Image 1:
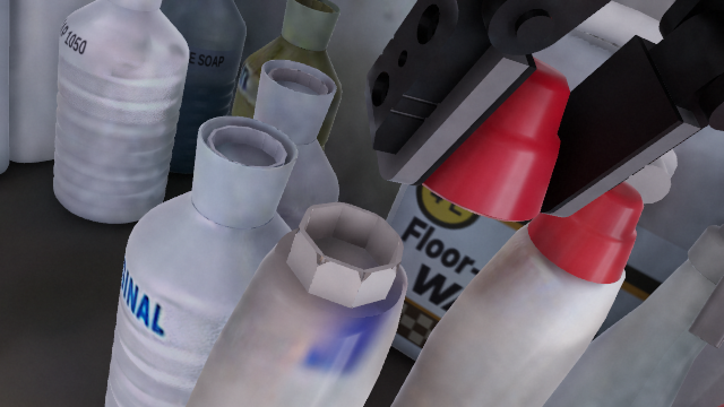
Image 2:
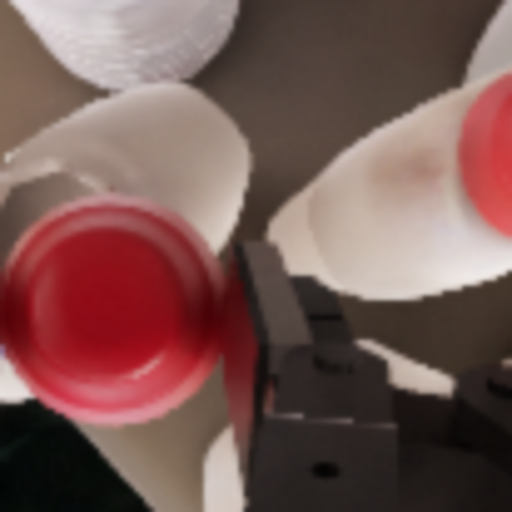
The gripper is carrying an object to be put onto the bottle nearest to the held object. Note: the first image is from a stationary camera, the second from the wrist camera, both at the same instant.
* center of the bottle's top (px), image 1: (352, 234)
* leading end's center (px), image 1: (465, 177)
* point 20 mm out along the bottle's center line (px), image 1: (378, 169)
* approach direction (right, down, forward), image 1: [-0.32, 0.79, 0.52]
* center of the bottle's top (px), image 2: (45, 235)
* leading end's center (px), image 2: (112, 309)
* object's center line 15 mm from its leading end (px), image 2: (108, 307)
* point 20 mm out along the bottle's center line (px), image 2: (25, 231)
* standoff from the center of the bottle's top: 27.8 mm
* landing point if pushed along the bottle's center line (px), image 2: (127, 303)
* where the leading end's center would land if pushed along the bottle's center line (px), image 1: (419, 269)
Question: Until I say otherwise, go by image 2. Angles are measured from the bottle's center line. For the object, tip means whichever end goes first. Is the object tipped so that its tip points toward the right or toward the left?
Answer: Its tip points toward the left.
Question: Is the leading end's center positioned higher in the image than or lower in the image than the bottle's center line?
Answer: lower
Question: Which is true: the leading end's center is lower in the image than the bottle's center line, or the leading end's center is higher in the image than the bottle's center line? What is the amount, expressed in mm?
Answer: 12.0 mm lower
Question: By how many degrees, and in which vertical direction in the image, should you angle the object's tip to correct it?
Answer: 3° up
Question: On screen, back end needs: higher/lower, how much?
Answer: Lower, 3°
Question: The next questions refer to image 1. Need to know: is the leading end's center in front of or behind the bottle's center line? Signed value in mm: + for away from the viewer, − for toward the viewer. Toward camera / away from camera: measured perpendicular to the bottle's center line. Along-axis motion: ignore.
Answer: -1.7
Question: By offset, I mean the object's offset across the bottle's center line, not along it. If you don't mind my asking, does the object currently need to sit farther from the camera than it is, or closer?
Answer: farther
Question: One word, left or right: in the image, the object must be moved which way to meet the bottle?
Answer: left
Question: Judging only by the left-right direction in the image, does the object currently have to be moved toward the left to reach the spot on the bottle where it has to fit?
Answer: Yes
